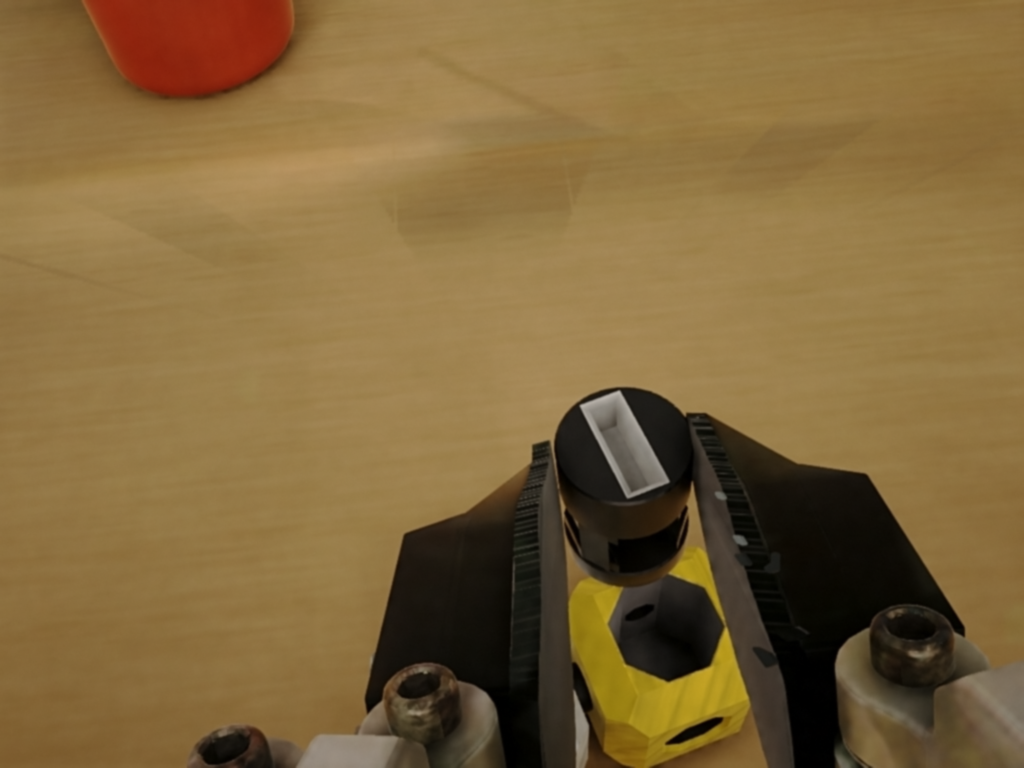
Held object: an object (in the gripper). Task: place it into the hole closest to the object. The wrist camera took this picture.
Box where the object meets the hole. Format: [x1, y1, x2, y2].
[460, 390, 800, 730]
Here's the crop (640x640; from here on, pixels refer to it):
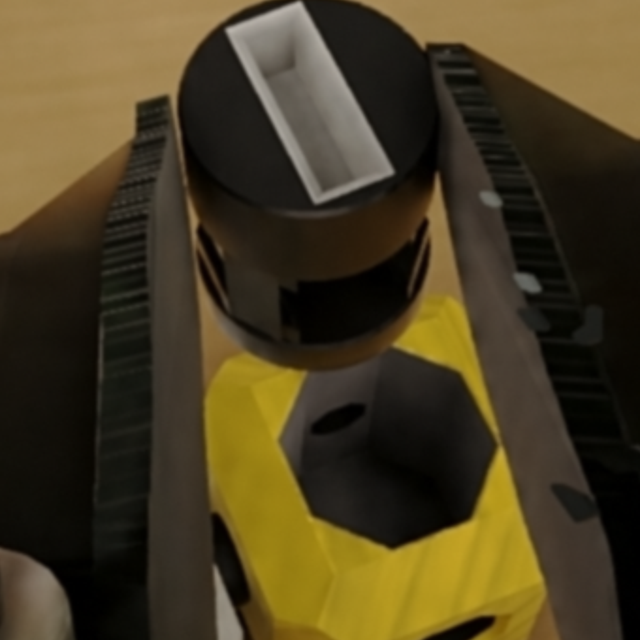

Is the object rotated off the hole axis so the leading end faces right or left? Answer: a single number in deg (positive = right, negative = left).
3.1

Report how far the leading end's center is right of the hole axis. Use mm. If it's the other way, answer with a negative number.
-8

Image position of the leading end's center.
(313, 277)

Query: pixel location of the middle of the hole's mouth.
(387, 440)

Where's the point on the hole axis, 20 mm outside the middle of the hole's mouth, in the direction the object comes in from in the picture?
(405, 342)

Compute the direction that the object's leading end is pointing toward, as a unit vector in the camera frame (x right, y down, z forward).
[0.10, 0.57, 0.81]

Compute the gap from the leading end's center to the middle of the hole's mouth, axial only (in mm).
30 mm

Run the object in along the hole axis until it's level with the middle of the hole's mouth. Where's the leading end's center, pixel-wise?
(299, 436)

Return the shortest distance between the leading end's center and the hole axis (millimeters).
8 mm
